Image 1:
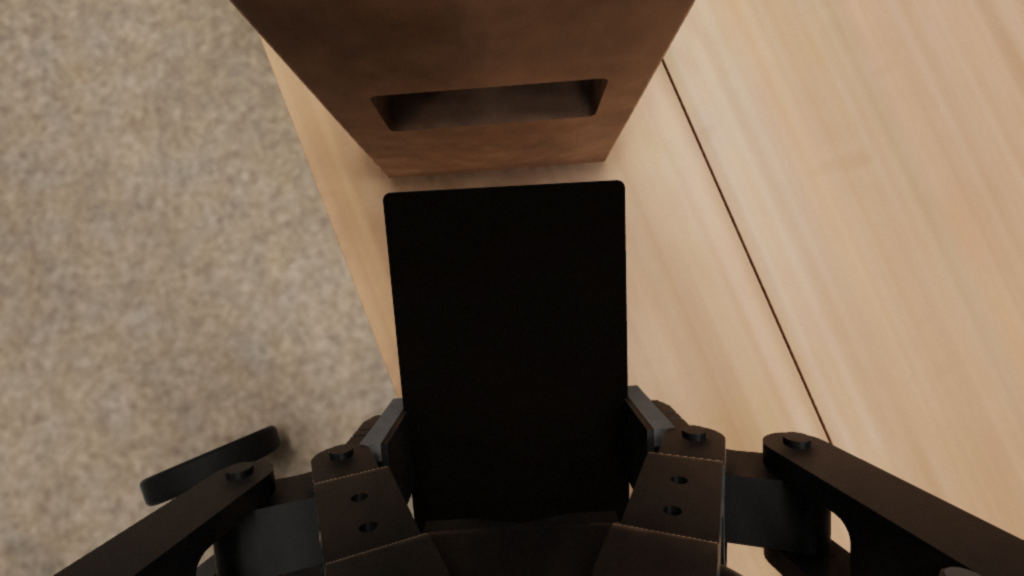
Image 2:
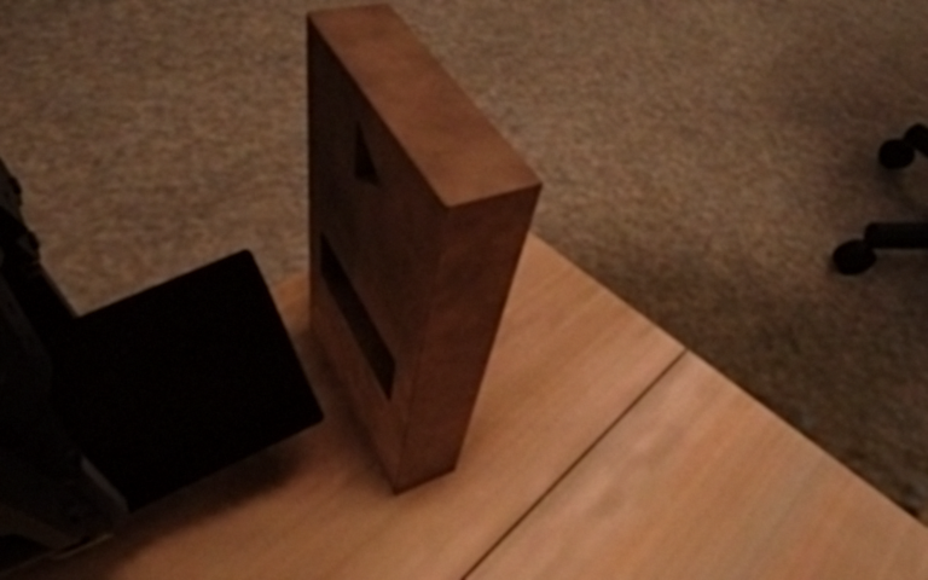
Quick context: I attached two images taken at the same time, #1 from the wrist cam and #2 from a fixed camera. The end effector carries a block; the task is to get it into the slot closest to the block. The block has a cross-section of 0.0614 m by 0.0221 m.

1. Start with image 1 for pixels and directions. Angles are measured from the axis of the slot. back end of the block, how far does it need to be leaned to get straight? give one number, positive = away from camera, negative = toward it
-14°

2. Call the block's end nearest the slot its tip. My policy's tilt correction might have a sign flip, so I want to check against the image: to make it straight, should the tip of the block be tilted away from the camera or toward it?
The tip should be tilted away from the camera.

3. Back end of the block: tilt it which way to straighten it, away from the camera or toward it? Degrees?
Toward the camera, 14°

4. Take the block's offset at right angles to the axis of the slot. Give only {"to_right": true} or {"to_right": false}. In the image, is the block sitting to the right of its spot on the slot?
{"to_right": true}

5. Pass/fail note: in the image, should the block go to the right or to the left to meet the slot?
To the left

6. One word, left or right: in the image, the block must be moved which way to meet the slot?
left

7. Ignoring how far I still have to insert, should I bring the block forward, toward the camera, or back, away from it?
I should bring it back.
